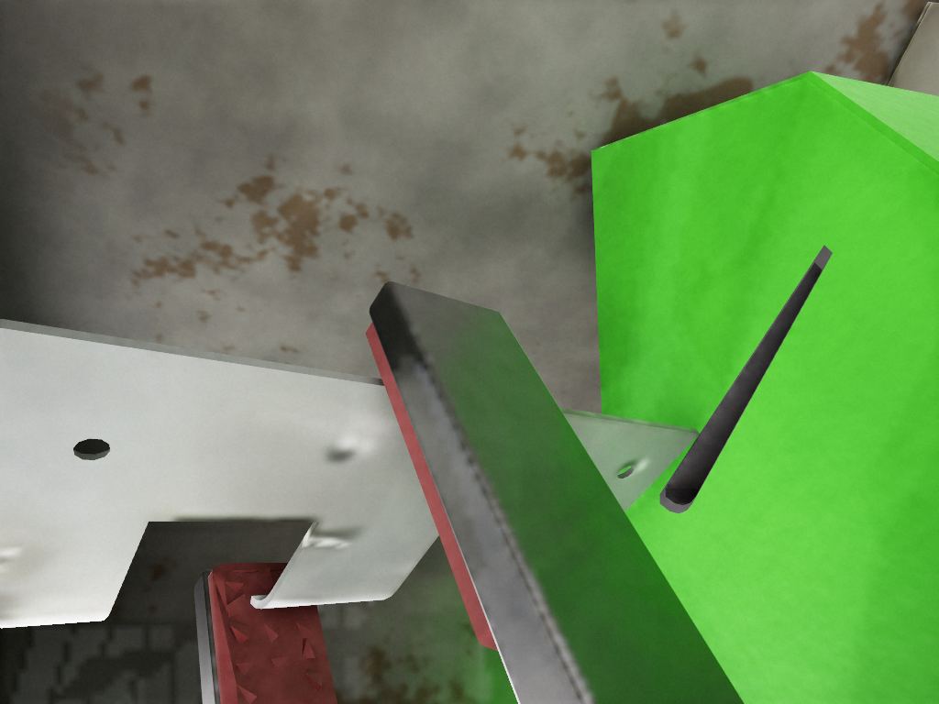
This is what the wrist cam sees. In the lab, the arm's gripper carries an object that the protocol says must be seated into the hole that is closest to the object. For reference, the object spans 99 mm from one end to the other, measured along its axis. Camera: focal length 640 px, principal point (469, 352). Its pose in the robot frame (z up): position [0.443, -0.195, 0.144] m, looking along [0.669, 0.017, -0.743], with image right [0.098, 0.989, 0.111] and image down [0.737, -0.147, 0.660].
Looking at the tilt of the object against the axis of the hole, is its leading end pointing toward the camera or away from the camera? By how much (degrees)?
away, 24.6°
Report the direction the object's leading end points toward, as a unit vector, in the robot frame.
[0.59, 0.77, -0.24]
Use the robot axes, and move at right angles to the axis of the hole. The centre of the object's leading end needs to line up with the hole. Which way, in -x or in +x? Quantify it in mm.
-x, 30.1 mm
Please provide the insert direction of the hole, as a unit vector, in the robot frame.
[0.29, 0.96, 0.00]
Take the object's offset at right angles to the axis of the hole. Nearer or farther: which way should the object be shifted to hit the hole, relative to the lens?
Nearer
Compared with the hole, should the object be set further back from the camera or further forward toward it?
Further forward
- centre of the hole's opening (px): (735, 411)
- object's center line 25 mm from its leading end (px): (510, 521)
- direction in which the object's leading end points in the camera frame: [0.79, 0.16, 0.59]
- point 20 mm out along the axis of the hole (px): (624, 404)
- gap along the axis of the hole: 11.4 mm
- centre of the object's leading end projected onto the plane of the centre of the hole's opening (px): (663, 523)
